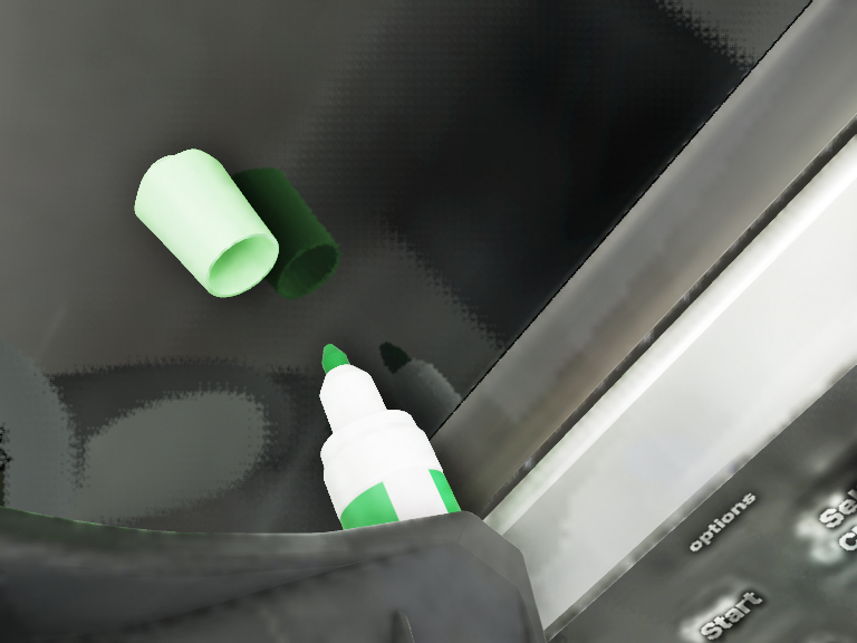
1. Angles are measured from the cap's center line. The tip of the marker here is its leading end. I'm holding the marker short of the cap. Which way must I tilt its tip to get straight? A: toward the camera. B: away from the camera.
A

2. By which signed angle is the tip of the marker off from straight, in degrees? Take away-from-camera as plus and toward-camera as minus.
+8°

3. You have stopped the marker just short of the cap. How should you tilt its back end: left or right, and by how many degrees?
Right, 14°

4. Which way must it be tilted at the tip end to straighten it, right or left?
left

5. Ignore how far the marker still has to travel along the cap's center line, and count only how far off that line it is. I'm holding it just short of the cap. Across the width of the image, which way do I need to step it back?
To the left.
